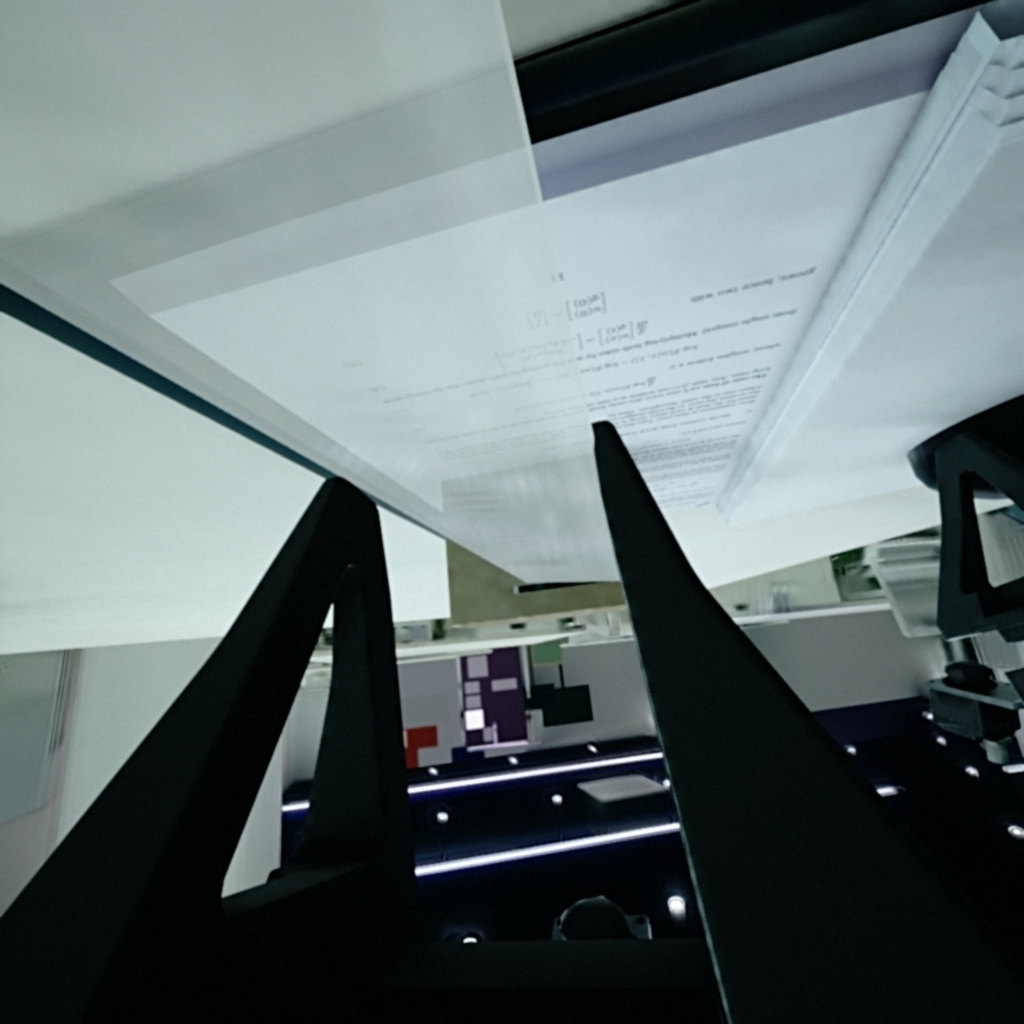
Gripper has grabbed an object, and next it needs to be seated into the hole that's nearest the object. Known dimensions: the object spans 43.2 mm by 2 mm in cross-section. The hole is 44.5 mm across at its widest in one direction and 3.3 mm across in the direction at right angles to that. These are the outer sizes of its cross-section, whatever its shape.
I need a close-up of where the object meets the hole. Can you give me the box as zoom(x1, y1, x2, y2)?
zoom(430, 420, 670, 660)
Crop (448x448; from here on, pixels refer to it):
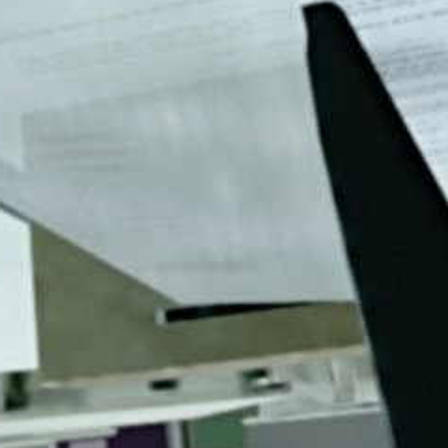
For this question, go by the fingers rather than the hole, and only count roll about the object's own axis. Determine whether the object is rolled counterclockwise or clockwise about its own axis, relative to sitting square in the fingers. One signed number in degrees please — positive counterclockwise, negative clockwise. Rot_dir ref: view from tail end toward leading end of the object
-7
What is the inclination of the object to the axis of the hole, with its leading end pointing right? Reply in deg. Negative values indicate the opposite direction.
-1
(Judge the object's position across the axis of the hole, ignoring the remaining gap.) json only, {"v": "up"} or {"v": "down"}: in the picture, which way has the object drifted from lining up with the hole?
{"v": "up"}
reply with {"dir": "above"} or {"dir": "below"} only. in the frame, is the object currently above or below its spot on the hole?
{"dir": "above"}
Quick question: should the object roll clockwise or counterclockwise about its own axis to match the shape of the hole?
counterclockwise
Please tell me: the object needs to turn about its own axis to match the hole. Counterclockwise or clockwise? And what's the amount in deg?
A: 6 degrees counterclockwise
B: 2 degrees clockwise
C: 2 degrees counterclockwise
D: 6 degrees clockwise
A
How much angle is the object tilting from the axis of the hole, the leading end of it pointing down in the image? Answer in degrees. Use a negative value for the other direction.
0
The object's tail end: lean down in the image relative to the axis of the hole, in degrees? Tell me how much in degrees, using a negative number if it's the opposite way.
0
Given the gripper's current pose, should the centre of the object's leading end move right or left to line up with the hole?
left
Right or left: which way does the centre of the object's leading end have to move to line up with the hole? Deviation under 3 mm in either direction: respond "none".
left
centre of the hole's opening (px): [253, 304]
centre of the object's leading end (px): [269, 297]
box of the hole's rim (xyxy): [163, 285, 347, 323]
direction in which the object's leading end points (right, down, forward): [0.23, 0.25, 0.94]
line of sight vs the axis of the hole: 11 degrees
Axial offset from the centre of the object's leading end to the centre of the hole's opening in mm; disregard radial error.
Unclear when looking along the axis: roughly 0 to 23 mm. A side view would help.
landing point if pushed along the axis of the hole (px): [270, 299]
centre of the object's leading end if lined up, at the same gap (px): [251, 303]
